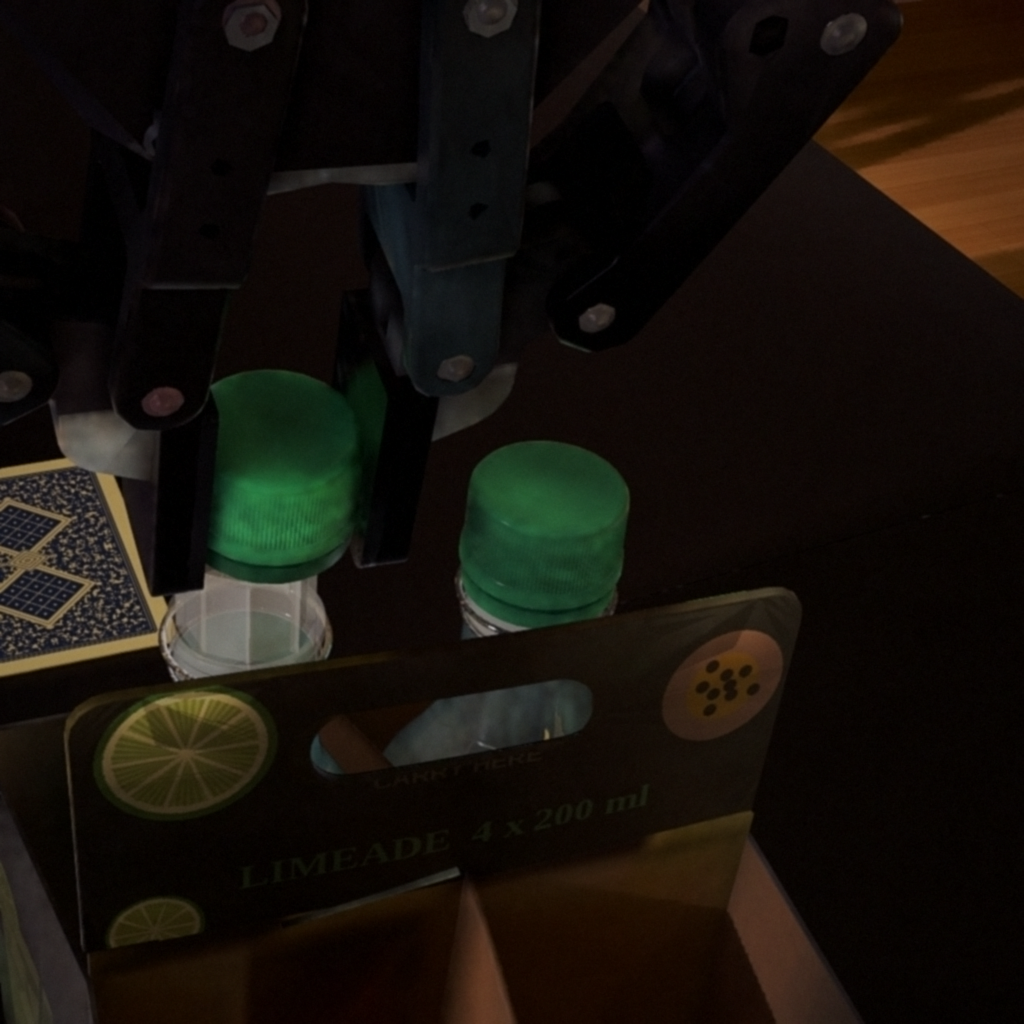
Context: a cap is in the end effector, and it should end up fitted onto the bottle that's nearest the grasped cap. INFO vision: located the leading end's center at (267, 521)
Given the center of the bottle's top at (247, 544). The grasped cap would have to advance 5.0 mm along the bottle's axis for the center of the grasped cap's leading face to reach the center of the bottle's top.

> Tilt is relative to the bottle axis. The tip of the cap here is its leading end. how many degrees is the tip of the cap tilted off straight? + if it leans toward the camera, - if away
-8°
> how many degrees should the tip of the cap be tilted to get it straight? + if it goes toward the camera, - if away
+8°
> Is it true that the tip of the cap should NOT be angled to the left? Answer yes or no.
yes
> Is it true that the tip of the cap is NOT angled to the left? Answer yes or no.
no
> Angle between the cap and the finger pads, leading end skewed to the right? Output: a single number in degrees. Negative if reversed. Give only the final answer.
0
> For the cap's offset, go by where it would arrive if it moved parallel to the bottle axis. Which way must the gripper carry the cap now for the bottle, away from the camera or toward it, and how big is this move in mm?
Away from the camera, 0.8 mm.
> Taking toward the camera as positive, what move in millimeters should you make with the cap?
-0.8 mm
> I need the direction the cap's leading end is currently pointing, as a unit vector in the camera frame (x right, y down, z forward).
[-0.15, 0.70, 0.70]
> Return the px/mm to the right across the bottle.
6.9
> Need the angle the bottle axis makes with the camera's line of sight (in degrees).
51
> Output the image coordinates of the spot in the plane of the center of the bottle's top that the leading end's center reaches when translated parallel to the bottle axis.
(267, 548)
